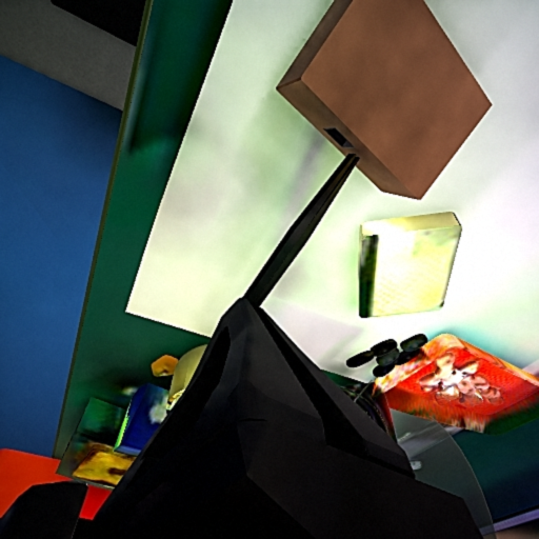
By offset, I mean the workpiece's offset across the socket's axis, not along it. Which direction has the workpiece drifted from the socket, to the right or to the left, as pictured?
It has drifted to the right.
